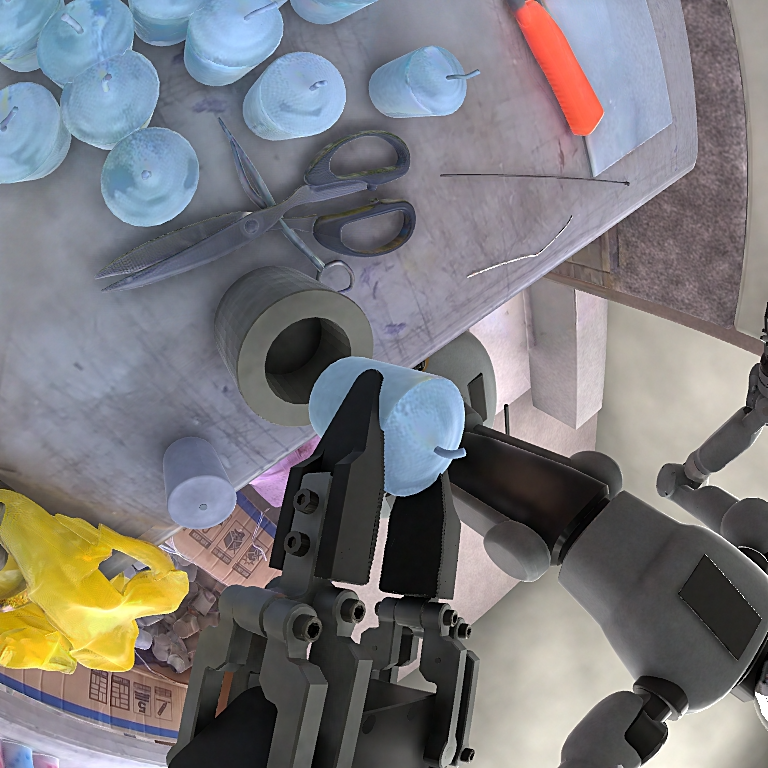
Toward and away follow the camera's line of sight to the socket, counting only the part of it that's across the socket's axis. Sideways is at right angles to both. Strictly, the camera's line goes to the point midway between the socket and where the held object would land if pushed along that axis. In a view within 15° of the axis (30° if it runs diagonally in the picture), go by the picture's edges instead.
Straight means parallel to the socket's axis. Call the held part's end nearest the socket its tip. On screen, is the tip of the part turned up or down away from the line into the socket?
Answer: down

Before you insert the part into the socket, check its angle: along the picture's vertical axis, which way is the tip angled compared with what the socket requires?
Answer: Down
